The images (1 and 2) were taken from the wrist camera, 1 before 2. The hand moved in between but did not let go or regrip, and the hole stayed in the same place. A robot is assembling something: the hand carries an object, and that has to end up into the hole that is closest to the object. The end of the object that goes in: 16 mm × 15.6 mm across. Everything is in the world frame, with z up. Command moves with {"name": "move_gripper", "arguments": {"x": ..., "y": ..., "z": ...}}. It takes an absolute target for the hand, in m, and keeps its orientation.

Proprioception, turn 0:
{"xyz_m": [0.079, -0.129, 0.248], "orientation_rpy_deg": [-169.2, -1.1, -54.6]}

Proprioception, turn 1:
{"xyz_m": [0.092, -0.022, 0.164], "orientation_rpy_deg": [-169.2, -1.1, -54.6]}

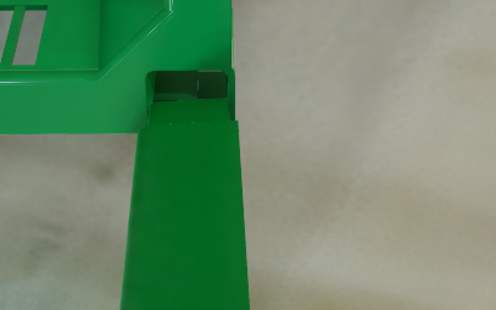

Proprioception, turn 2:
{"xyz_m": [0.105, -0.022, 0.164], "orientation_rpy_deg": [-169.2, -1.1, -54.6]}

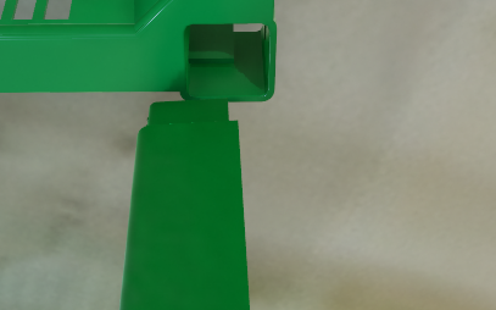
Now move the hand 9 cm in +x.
{"name": "move_gripper", "arguments": {"x": 0.195, "y": -0.022, "z": 0.164}}

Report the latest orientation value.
[-169.2, -1.1, -54.6]

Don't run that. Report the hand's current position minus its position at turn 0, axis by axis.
[0.026, 0.107, -0.084]

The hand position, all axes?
[0.105, -0.022, 0.164]
